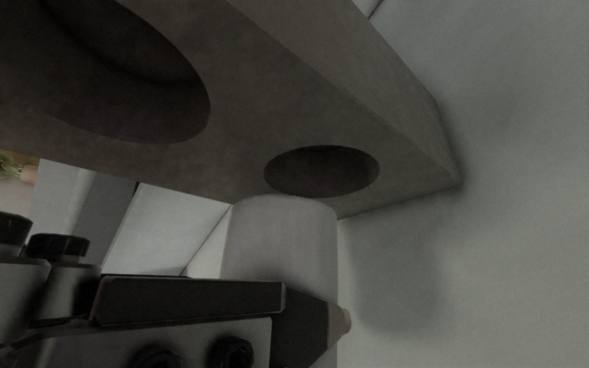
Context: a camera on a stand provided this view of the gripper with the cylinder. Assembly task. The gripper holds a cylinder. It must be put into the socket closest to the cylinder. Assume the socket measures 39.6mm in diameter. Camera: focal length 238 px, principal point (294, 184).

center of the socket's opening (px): (320, 177)
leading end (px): (284, 209)
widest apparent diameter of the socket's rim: 117 px
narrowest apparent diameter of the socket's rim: 53 px
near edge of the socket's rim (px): (325, 144)
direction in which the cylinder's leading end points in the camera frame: [0.06, -0.92, 0.38]
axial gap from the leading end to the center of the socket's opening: 7.9 mm
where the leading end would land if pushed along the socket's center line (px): (285, 189)
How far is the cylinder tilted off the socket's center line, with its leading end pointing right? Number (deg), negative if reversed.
3
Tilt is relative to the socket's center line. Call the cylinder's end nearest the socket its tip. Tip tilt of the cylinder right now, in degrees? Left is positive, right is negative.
-3°
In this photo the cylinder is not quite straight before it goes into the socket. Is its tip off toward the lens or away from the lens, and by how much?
Toward the lens, 2°
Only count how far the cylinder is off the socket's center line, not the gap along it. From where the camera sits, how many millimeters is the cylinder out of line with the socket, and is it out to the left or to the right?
12.9 mm, to the left
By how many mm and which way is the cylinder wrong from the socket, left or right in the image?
12.9 mm left
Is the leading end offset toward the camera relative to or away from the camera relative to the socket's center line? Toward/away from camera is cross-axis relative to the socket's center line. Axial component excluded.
away
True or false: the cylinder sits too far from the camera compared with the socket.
True
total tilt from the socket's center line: 4°
